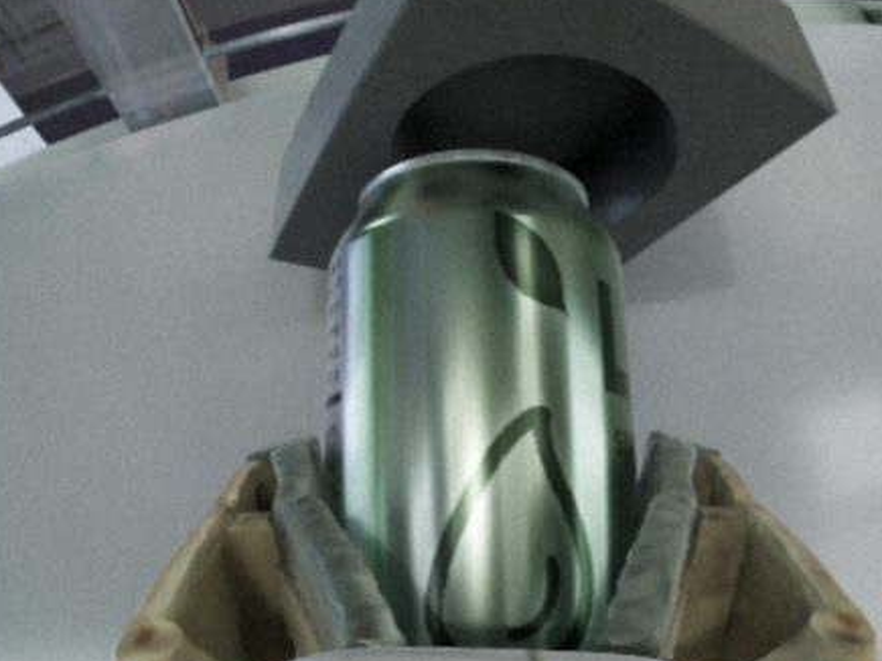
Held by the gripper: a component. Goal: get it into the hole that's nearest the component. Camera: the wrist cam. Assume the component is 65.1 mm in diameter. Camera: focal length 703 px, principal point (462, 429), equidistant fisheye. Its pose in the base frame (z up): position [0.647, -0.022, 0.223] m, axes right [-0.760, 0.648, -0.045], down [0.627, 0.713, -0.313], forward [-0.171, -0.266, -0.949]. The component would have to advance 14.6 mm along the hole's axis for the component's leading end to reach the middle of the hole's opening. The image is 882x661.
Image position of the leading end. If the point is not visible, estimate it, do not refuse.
(472, 207)

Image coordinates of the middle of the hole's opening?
(535, 161)

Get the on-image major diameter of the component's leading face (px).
229

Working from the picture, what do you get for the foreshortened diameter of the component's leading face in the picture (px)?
106

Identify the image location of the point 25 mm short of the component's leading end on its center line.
(475, 307)

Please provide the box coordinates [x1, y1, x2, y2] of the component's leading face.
[358, 147, 586, 252]

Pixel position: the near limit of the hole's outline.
(534, 54)

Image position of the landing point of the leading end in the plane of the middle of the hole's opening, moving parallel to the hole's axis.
(471, 160)

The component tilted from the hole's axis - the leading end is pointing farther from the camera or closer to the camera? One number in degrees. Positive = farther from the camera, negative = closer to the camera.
-9

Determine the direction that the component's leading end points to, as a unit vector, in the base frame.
[-0.63, -0.76, 0.16]

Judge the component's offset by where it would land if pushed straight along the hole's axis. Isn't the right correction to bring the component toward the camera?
No

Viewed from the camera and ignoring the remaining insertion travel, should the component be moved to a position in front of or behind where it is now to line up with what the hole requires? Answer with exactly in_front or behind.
behind

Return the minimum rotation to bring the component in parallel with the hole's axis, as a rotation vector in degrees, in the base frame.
[7, -6, 0]

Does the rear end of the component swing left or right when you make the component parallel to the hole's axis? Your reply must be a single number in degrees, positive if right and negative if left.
1

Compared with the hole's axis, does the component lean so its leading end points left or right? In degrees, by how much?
1 degree right

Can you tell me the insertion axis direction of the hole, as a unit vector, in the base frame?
[-0.64, -0.77, 0.00]
